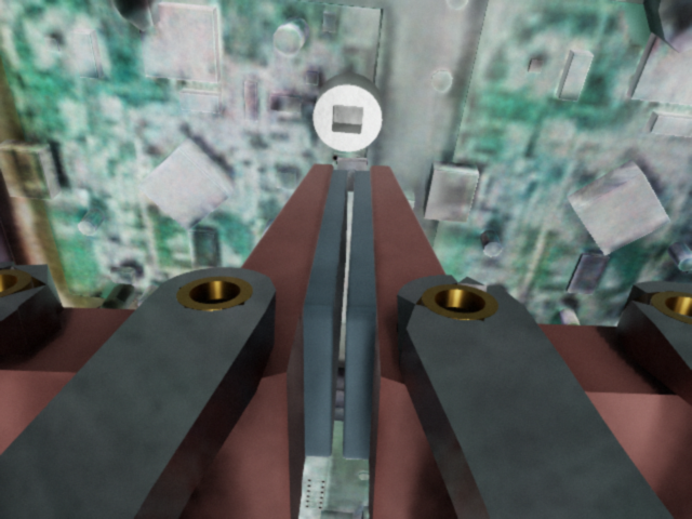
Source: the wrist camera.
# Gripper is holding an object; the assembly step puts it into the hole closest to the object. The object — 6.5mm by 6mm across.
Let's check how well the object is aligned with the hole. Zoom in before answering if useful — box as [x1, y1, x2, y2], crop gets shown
[260, 90, 420, 250]
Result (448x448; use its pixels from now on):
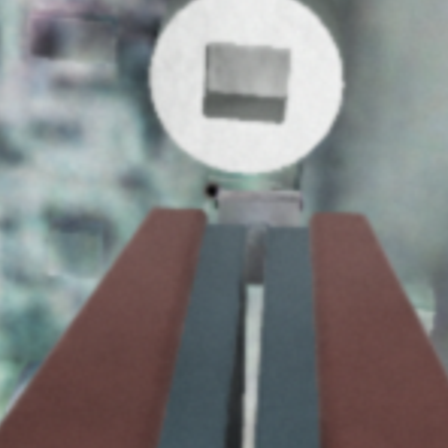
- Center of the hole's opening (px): [246, 83]
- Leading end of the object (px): [259, 222]
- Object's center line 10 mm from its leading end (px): [256, 262]
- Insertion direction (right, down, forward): [0.06, -0.58, 0.81]
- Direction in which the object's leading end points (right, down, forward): [0.03, -0.44, 0.90]
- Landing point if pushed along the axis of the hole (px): [270, 121]

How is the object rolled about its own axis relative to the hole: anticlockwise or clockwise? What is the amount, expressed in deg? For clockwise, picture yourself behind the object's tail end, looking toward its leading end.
Anticlockwise, 4.0 degrees

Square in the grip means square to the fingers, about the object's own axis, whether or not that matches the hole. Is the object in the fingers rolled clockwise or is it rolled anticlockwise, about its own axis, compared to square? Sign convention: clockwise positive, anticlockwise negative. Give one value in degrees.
-0.7

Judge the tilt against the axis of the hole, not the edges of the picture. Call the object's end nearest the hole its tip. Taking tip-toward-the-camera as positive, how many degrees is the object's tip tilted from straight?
-9.6 degrees

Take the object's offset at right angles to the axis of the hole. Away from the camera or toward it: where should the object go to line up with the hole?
Toward it
